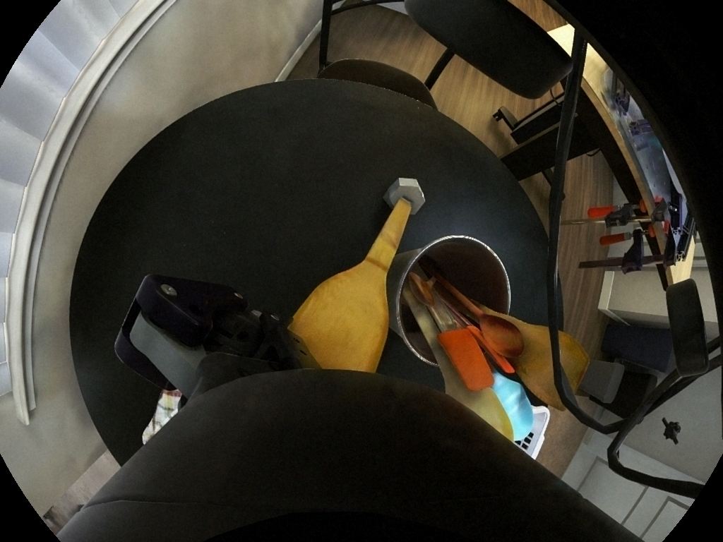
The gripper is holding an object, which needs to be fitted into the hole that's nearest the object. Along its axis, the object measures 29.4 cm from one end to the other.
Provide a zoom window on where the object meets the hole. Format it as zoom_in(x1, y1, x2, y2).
zoom_in(360, 150, 460, 250)
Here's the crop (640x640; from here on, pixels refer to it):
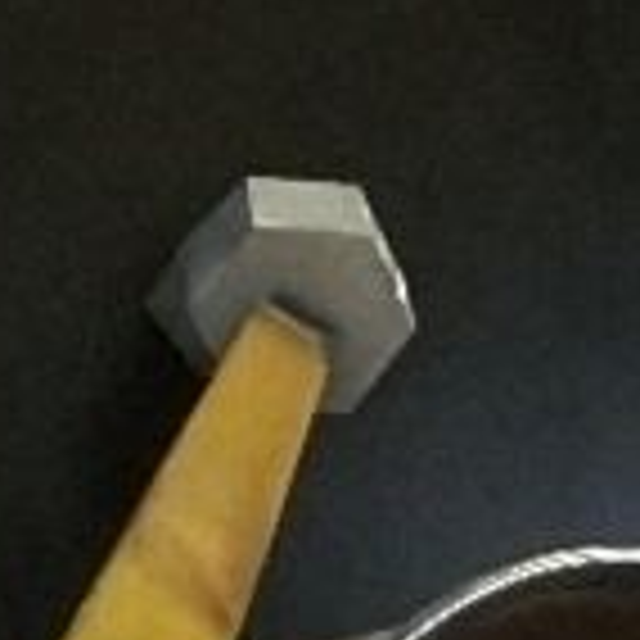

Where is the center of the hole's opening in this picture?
(302, 321)

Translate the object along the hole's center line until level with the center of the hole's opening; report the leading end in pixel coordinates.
(289, 333)

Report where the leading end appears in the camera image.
(289, 339)

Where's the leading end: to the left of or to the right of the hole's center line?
Left

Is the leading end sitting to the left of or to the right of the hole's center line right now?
Left

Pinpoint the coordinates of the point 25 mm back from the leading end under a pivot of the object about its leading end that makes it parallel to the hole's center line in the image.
(296, 390)

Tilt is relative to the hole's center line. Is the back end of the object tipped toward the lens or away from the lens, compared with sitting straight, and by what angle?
Toward the lens, 7.0°

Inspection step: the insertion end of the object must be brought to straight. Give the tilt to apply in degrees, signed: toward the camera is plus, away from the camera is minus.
7.0°

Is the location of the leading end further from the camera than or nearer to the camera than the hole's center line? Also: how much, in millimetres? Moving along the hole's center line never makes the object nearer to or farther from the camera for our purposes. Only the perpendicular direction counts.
2.4 mm further

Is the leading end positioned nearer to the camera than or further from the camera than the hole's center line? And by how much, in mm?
2.4 mm further

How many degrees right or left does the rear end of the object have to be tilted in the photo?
11.4° right.

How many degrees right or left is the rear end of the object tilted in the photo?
11.4° left.

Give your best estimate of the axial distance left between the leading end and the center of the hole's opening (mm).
2.7

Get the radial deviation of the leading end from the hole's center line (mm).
4.1
